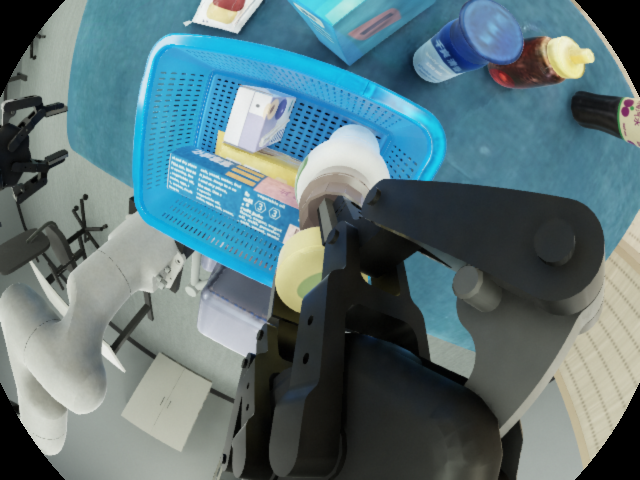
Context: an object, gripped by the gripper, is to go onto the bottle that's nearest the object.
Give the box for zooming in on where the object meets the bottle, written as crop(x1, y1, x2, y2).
crop(230, 140, 420, 330)
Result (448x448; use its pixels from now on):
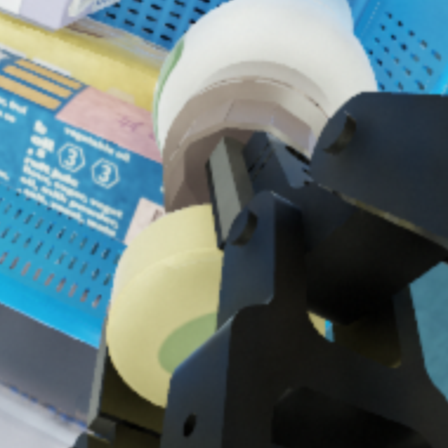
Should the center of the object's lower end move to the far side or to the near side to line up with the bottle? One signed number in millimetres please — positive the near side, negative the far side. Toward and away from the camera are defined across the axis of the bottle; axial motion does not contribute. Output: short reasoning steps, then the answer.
Leading end at (212, 288), bottle at (242, 199)
Gap along the axis ≈ 10.7 mm
Pushed straight on, it lands at (220, 259)
Its miss has a component of 64.4 px to the far side
Scale that way ≈ 3.99 px/mm
Offset = 64.4 / 3.99 = 16.1 mm
So: +16.1
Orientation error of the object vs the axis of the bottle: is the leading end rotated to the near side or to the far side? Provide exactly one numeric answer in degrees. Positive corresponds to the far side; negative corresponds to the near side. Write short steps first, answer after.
Leading end at (212, 288)
10 mm back along its center line: (215, 318)
If it were straight, that would be at (203, 319)
The difference has a component of 2.9 px to the near side
At about 3.93 px/mm, that's 2.9 / 3.93 = 0.7 mm
Its rear end leans asin(0.7 / 10) = 4° that way, so its leading end points to the far side
So: +4
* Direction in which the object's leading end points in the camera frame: [-0.06, -0.50, 0.86]
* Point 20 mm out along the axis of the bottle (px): (227, 251)
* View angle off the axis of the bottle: 29°
